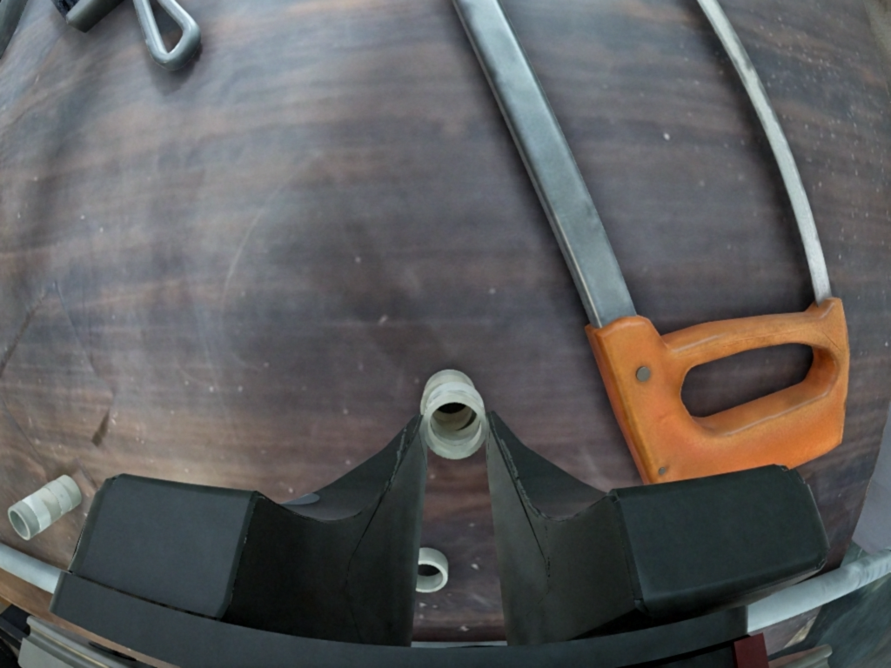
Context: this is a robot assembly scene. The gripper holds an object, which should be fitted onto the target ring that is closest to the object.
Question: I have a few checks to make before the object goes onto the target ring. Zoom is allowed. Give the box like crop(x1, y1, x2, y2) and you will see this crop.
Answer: crop(400, 380, 500, 480)
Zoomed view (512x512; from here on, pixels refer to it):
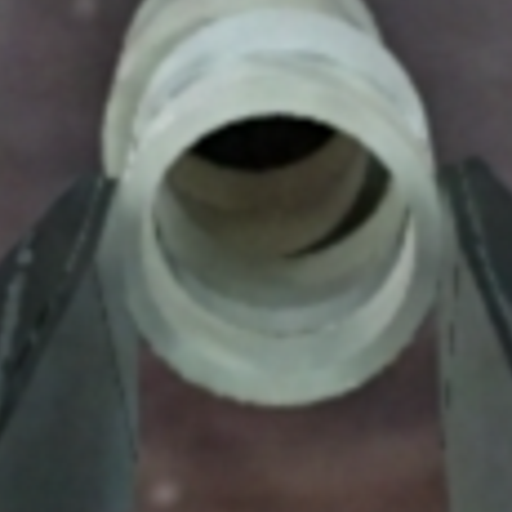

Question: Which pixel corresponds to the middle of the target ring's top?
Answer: [280, 194]

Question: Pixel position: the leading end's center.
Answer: [280, 213]

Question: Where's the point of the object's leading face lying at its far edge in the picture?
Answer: [280, 364]

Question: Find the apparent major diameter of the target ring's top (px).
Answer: 311 px

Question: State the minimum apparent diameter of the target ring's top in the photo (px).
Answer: 288 px

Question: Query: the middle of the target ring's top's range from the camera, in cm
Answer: 15.5 cm

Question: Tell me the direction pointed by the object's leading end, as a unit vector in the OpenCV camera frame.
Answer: [0.04, -0.02, 1.00]

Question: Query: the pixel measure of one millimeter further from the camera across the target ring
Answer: 13.7

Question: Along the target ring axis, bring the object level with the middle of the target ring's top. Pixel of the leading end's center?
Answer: [280, 201]

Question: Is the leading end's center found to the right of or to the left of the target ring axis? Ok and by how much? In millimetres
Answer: 0 mm

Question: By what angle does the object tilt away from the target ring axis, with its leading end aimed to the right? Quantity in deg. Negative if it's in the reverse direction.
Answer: 1

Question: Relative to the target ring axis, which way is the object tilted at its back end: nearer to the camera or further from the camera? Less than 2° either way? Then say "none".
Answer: Nearer

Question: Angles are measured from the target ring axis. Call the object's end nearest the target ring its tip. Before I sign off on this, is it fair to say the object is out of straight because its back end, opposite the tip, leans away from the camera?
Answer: No
